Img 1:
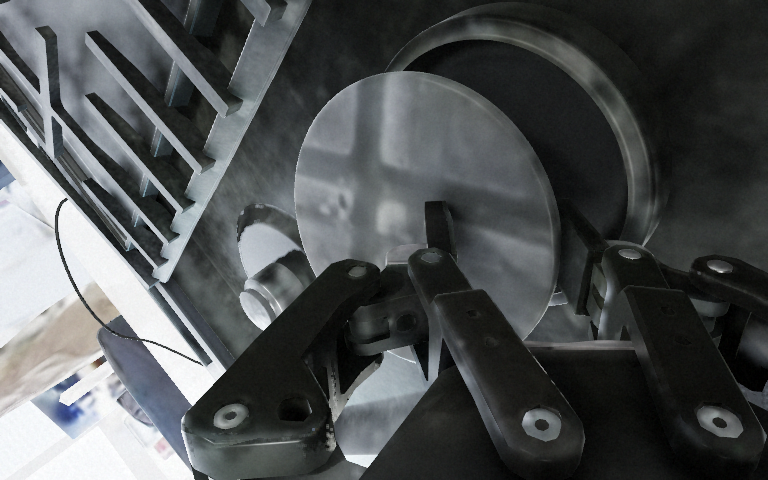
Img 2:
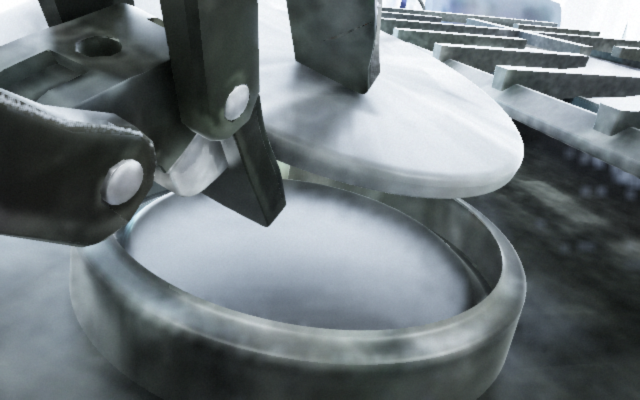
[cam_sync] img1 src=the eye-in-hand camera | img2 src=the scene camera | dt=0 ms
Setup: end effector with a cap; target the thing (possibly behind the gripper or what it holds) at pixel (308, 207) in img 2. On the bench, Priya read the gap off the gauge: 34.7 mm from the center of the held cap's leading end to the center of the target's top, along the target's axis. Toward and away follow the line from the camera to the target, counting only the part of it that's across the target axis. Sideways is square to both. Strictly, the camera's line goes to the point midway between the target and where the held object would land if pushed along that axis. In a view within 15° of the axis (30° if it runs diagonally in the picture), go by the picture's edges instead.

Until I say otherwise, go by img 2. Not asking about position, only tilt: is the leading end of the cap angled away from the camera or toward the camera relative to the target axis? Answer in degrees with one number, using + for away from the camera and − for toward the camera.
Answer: 9
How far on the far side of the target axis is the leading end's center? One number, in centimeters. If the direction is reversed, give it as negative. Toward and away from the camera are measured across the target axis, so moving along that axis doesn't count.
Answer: 1.1
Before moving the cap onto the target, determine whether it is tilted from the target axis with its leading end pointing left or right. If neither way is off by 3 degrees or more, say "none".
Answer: left
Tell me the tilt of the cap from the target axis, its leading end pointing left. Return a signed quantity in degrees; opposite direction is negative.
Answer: 10
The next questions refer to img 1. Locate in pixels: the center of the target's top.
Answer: (482, 182)
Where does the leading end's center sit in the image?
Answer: (411, 228)
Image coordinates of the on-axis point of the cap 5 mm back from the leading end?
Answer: (403, 232)
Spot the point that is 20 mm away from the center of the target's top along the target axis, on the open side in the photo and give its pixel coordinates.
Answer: (455, 205)
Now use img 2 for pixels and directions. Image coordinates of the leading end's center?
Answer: (328, 79)
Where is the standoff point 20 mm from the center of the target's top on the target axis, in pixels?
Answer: (319, 141)
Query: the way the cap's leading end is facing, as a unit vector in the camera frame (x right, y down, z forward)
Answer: [-0.32, 0.79, 0.52]
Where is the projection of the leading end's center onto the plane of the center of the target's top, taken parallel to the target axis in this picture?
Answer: (308, 192)
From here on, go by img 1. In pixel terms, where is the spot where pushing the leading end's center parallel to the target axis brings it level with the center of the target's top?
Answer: (460, 188)
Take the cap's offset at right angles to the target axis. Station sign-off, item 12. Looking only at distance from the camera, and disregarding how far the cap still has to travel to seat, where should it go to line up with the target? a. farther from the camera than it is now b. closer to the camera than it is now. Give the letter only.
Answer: b
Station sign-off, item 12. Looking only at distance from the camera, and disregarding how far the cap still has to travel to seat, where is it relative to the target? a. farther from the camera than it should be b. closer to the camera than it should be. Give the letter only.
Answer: a
